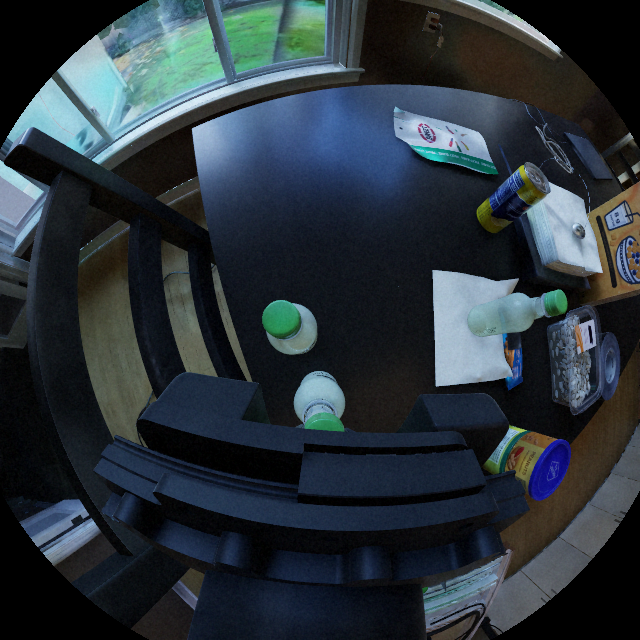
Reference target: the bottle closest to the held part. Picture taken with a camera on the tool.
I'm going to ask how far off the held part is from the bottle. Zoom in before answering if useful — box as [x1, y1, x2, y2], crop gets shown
[280, 380, 380, 480]
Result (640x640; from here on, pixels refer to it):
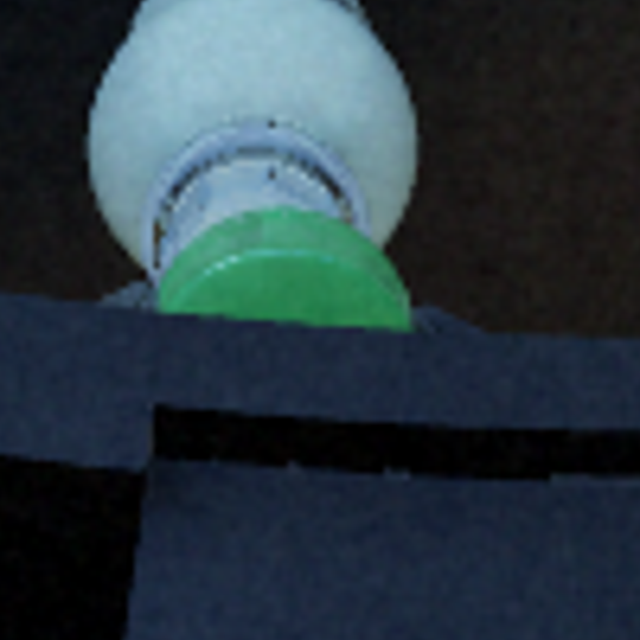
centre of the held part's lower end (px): (281, 329)
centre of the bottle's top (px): (257, 280)
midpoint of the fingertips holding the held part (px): (269, 328)
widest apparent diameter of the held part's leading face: 259 px
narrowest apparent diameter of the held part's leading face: 239 px
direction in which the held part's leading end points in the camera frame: [0.01, 0.18, 0.98]
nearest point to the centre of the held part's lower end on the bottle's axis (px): (257, 299)
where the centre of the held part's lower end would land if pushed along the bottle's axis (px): (279, 308)
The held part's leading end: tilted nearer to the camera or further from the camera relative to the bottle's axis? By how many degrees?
2.8° further
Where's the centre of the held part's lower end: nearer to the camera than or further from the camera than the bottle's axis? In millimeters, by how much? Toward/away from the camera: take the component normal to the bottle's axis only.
3 mm further
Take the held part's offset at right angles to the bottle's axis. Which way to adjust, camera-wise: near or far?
Near.
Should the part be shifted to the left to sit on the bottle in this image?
Yes
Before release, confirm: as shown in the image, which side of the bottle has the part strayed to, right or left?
Right
